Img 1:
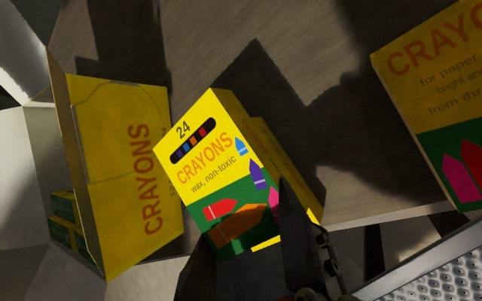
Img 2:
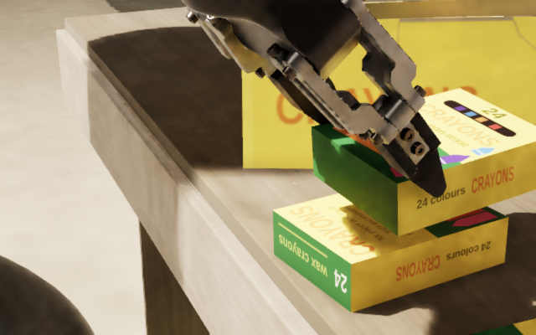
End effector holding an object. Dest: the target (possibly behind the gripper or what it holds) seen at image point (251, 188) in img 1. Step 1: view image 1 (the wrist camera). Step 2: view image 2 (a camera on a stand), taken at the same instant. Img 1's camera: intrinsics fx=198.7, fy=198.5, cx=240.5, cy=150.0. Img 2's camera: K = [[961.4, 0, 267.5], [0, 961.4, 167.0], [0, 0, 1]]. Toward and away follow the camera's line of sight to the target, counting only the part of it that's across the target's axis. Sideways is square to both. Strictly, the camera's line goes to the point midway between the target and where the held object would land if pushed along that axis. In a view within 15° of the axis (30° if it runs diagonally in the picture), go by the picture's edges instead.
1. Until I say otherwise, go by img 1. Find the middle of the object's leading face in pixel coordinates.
[234, 168]
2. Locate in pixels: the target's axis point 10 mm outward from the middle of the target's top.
[244, 191]
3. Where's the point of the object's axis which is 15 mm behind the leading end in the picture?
[224, 173]
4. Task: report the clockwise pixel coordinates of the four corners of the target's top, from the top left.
[200, 160], [249, 117], [321, 225], [252, 252]
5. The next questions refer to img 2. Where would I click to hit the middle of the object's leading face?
[431, 179]
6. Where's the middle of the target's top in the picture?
[389, 213]
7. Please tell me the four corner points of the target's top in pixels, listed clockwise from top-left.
[271, 209], [421, 172], [509, 217], [350, 264]
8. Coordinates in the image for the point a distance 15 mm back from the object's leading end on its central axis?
[433, 152]
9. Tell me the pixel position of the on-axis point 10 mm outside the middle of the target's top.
[390, 195]
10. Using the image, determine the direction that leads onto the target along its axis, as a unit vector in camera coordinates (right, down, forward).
[0.01, 0.93, 0.38]
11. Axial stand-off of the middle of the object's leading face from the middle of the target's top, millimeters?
17.0 mm
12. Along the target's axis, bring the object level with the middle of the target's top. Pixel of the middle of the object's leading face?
[429, 210]
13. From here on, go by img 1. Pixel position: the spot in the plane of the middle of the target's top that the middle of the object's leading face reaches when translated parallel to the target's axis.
[245, 164]
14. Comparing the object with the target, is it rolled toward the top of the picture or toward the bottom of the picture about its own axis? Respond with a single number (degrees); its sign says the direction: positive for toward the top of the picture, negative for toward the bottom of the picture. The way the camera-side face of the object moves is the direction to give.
0.8
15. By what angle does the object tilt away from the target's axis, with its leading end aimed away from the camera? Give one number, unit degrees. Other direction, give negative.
5.1
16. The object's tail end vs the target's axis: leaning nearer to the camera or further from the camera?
nearer
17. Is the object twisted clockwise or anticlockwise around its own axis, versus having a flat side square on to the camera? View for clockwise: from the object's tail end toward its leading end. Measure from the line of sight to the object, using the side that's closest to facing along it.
anticlockwise
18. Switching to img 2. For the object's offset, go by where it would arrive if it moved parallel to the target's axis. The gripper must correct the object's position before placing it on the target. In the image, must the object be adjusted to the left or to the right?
To the left
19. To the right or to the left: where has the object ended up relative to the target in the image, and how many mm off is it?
To the right, 19.7 mm
